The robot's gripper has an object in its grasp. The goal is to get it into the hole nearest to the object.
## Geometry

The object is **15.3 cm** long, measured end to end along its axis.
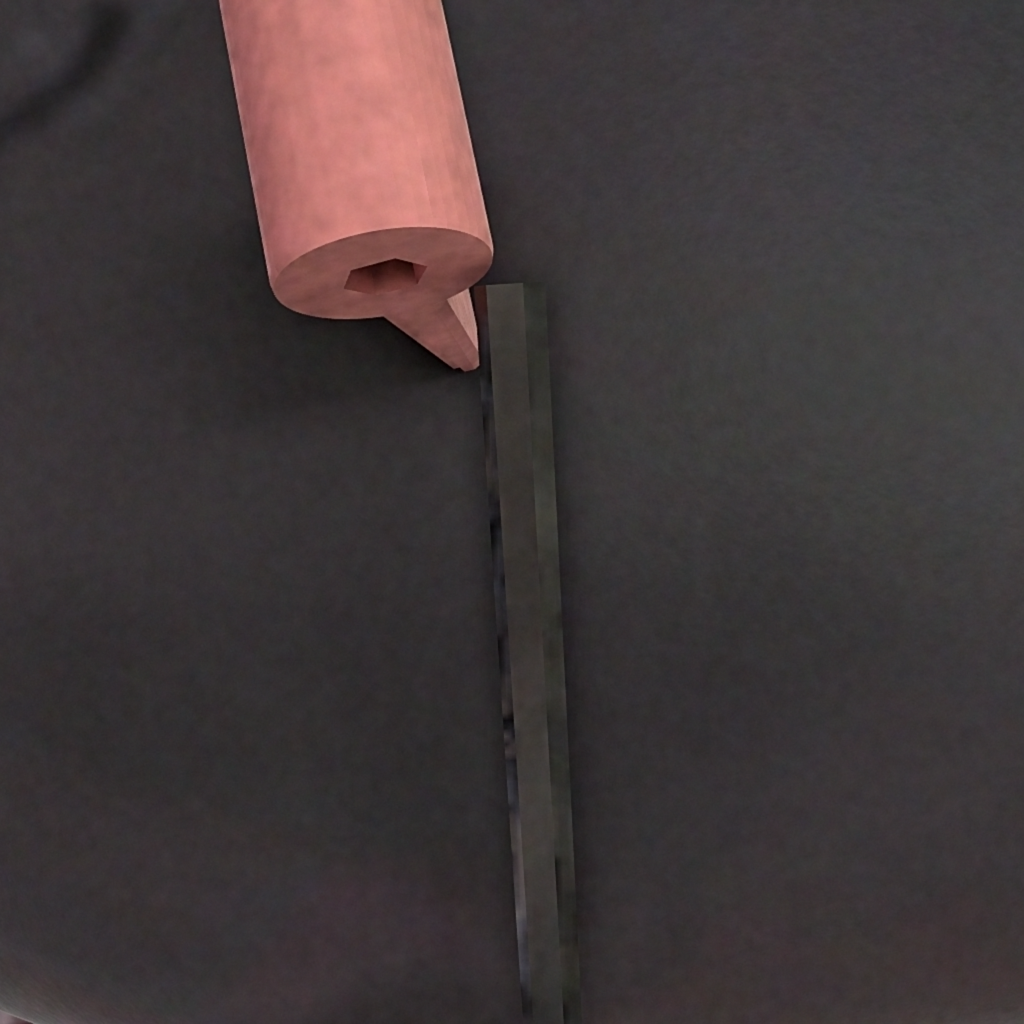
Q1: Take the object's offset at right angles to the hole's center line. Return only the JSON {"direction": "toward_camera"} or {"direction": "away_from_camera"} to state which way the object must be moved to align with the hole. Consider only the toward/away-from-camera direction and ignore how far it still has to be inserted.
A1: {"direction": "toward_camera"}
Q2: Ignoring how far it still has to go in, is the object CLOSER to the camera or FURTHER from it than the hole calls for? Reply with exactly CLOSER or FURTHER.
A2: FURTHER
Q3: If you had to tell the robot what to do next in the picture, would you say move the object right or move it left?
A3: I'd say move it left.
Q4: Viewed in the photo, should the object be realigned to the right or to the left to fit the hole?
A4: Left
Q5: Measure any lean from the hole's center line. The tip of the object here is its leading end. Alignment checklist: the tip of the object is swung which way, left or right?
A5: right
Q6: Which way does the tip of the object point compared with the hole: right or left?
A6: Right
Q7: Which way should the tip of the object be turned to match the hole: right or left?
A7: Left
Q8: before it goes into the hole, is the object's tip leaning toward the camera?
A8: yes
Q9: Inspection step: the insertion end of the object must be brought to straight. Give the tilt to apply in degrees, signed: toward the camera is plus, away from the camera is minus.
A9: -20°
